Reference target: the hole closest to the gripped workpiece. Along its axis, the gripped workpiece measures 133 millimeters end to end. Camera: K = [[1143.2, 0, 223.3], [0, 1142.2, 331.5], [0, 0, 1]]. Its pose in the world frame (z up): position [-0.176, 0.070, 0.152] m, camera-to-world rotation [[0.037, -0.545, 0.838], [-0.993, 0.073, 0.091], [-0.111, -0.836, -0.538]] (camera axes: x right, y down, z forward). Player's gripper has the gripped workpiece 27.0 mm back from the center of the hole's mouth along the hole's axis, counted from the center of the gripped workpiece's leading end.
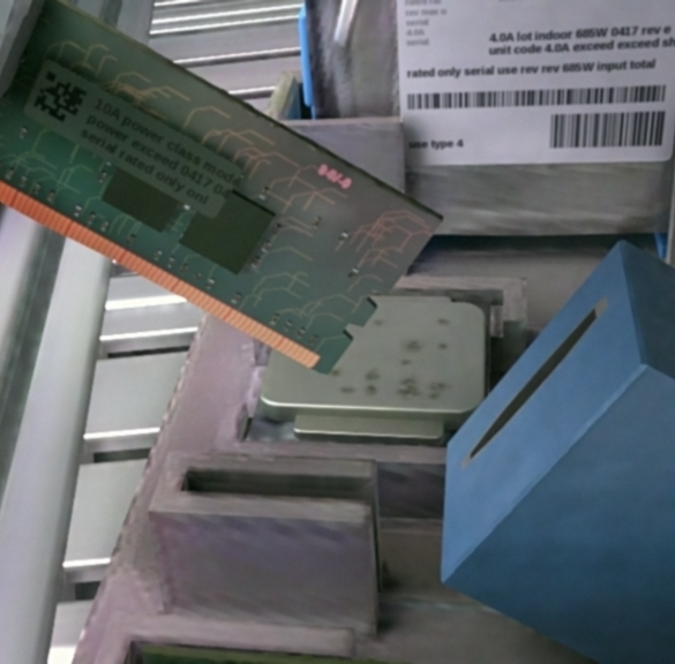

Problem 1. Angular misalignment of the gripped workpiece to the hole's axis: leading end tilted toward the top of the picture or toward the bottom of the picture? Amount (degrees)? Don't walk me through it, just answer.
Down, 1°
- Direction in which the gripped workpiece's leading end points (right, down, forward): [0.87, 0.48, 0.11]

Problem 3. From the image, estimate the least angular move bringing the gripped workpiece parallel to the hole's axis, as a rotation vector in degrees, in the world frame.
[-1, 0, 0]
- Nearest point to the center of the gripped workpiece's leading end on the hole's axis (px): (369, 304)
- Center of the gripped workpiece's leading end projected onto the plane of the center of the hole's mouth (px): (548, 389)
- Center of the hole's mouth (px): (529, 388)

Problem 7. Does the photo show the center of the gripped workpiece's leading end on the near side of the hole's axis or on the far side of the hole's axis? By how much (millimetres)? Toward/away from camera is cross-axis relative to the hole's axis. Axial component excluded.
Near side, 6.6 mm

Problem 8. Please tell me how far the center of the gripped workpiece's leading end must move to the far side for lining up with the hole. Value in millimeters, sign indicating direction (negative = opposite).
6.6
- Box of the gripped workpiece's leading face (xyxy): [326, 216, 443, 377]
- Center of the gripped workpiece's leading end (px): (382, 300)
